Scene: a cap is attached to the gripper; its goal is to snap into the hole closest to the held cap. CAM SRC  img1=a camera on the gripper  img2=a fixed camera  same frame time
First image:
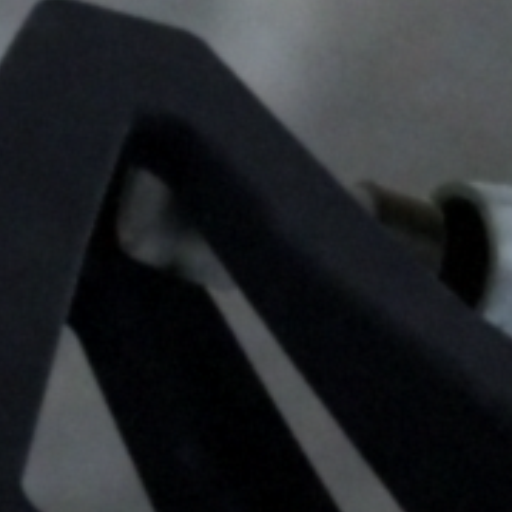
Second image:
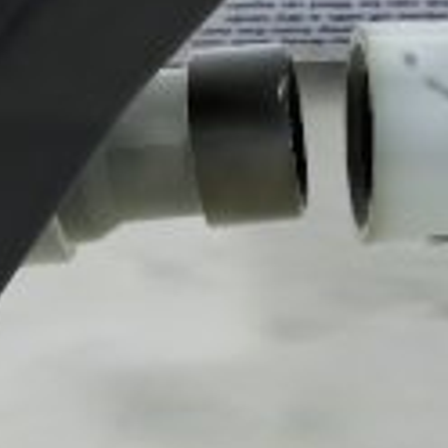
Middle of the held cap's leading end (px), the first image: (410, 263)
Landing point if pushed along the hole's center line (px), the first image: (449, 266)
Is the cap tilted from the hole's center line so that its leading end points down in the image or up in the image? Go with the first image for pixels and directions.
Down
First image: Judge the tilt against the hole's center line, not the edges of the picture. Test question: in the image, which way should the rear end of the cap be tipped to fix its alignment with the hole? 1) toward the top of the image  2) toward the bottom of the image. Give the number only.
2
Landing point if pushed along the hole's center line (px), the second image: (359, 130)
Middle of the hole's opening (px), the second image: (358, 135)
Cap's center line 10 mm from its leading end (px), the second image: (142, 147)
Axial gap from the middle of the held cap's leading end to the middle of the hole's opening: 4.0 mm
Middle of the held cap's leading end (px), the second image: (297, 131)
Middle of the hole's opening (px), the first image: (447, 261)
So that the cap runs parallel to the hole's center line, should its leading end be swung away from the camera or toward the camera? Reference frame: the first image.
Away
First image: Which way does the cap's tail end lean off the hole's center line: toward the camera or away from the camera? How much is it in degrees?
5° away
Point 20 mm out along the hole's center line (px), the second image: (45, 141)
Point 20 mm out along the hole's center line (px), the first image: (240, 242)
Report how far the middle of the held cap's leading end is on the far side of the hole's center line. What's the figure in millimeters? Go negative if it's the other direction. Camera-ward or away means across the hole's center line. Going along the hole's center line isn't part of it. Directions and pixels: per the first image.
-0.4
